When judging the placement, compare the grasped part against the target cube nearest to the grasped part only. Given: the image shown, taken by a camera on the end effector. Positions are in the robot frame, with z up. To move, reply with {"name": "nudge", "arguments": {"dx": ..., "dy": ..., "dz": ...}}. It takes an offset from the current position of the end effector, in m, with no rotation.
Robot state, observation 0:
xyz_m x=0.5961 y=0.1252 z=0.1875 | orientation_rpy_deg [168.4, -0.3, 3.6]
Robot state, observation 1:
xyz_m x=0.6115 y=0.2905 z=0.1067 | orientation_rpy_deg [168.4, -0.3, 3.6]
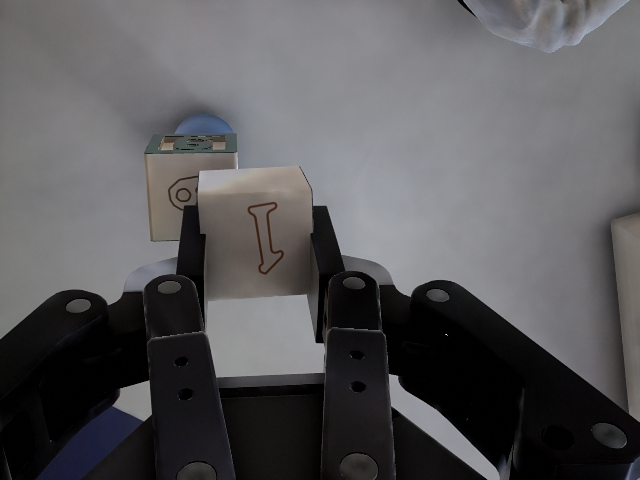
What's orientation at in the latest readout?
[168.4, -0.3, 3.6]

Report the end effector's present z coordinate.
0.1067

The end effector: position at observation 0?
x=0.5961 y=0.1252 z=0.1875

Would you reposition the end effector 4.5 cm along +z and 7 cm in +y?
{"name": "nudge", "arguments": {"dx": 0.0000, "dy": 0.0700, "dz": 0.0450}}
